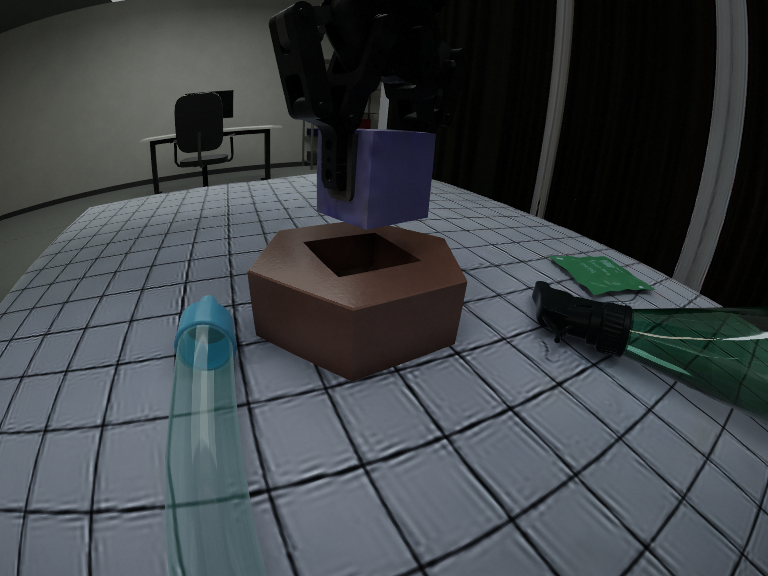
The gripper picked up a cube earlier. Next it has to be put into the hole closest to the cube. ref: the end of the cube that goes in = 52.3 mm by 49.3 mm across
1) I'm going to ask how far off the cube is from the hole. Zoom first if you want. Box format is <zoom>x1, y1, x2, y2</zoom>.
<zoom>220, 70, 490, 340</zoom>
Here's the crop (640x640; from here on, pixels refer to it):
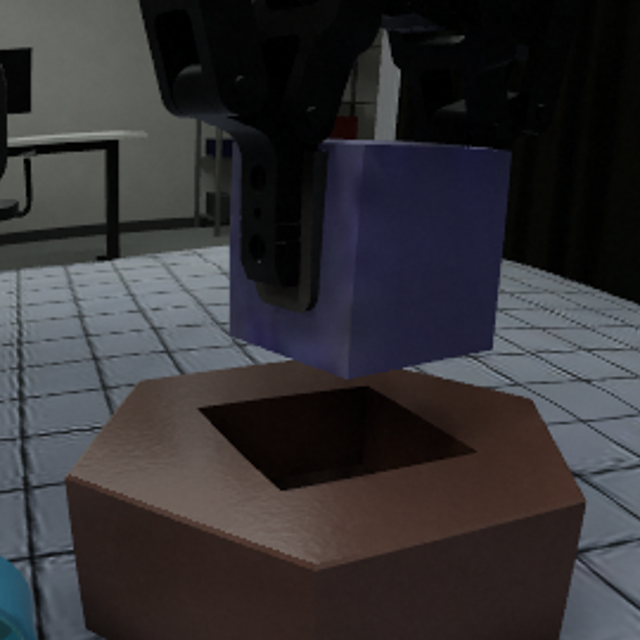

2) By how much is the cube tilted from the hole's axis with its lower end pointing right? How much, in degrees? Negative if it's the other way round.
1.4

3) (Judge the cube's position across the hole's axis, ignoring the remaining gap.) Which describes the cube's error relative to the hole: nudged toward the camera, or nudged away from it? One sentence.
It's nudged away from the camera.

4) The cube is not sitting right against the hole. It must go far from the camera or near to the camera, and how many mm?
Near to the camera, by 9.5 mm.

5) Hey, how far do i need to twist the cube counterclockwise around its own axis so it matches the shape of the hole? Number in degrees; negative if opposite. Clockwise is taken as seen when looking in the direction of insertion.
-10.1

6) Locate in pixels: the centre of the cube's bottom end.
(358, 341)

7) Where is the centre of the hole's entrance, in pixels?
(329, 428)

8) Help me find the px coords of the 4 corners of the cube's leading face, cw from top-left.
(227, 336), (366, 313), (493, 350), (347, 379)

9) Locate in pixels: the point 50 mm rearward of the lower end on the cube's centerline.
(364, 151)

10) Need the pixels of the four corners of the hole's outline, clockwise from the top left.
(194, 408), (365, 383), (479, 453), (280, 492)

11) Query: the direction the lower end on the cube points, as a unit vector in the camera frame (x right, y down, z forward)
[-0.04, 0.90, 0.44]

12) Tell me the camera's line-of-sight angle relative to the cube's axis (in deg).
76.0°

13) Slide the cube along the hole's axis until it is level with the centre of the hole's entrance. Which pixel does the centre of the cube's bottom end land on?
(354, 417)

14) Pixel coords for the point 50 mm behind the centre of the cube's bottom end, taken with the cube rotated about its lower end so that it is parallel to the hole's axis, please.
(369, 151)
